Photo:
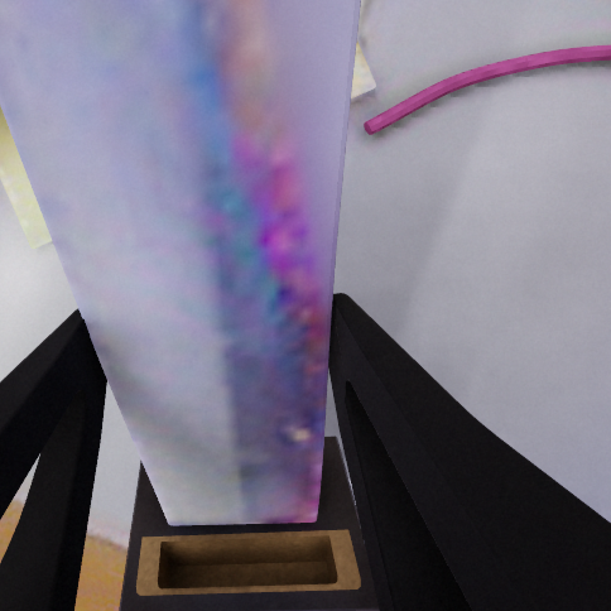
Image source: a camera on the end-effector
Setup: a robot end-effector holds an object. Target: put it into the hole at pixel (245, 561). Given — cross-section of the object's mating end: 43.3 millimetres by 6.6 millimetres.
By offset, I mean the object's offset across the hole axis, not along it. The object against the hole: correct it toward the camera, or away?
toward the camera
